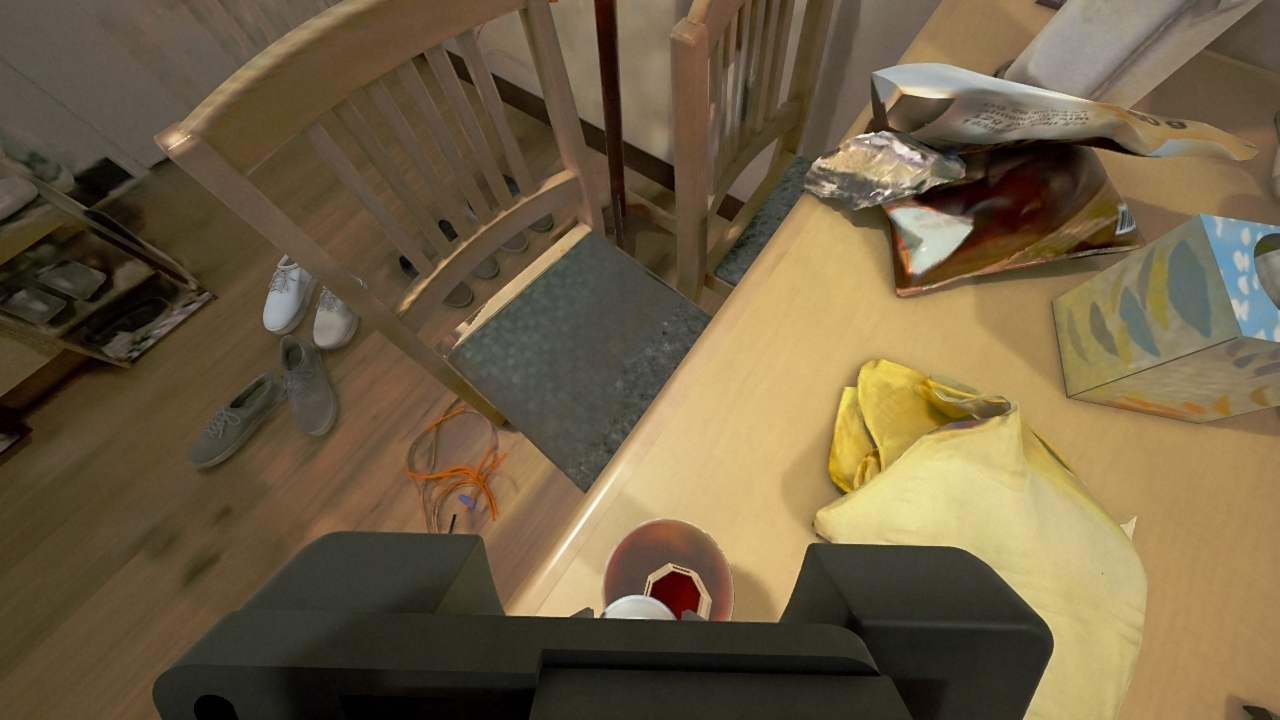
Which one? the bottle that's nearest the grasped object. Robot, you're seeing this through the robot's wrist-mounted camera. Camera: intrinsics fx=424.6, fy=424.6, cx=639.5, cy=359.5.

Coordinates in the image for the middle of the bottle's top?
(677, 604)
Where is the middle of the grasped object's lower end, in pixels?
(637, 645)
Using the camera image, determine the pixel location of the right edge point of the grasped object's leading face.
(683, 645)
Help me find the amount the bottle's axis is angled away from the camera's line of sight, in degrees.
8°
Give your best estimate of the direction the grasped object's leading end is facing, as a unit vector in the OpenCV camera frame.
[0.00, 0.25, 0.97]
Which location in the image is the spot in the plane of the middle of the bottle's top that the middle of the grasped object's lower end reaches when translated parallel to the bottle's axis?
(637, 641)
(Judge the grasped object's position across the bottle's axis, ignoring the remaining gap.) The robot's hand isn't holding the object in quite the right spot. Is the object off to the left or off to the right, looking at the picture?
It's off to the left.
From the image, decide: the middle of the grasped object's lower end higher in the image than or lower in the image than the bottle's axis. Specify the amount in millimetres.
lower, 11.6 mm
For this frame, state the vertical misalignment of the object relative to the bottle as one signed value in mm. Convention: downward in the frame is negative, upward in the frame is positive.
-11.6 mm
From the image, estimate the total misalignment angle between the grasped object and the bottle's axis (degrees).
8°
